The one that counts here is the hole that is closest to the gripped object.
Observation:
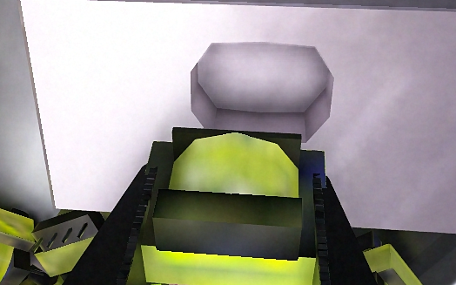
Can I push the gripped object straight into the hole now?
No. Swing the gripped object's back end 9 degrees toward the camera, pivoting on its leading end. Move the gripped object 2.8 mm right and 1.5 mm away from the camera. Then slide it straight in.
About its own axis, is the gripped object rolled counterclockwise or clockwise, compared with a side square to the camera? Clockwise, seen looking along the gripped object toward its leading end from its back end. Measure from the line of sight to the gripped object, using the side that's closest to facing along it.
counterclockwise
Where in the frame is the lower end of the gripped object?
[237, 164]
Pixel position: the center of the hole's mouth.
[260, 94]
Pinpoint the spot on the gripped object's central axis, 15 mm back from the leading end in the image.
[229, 247]
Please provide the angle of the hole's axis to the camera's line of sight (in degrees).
29 degrees
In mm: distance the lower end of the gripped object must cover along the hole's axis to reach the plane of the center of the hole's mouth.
24.4 mm
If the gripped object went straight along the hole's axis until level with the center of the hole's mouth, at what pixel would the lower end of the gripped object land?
[245, 86]
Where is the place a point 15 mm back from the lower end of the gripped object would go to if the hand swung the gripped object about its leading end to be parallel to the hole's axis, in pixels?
[230, 233]
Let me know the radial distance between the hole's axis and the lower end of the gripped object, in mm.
3.2 mm
